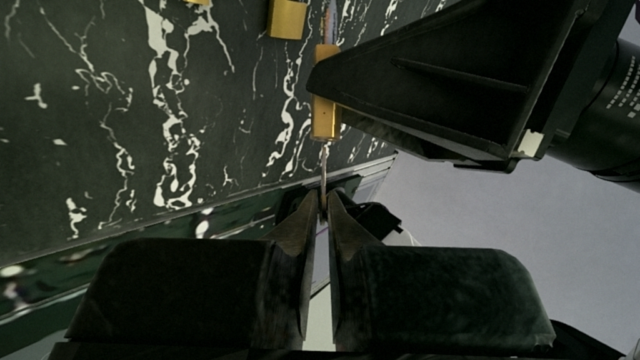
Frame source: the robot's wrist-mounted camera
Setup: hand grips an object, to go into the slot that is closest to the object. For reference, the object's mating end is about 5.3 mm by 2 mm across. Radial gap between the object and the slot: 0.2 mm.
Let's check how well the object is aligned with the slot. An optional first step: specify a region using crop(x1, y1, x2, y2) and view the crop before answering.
crop(270, 120, 370, 220)
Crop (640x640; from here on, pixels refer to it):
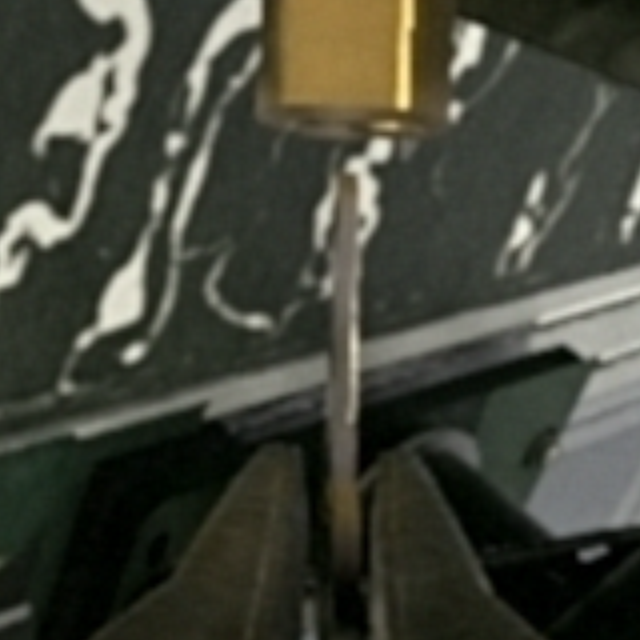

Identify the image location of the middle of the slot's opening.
[355, 128]

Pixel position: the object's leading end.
[347, 172]

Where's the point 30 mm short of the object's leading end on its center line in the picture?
[336, 534]

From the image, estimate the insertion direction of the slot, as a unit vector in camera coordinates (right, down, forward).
[0.04, -0.99, -0.10]

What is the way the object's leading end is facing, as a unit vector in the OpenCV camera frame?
[0.03, -1.00, -0.06]

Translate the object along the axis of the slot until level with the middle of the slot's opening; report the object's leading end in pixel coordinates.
[349, 128]
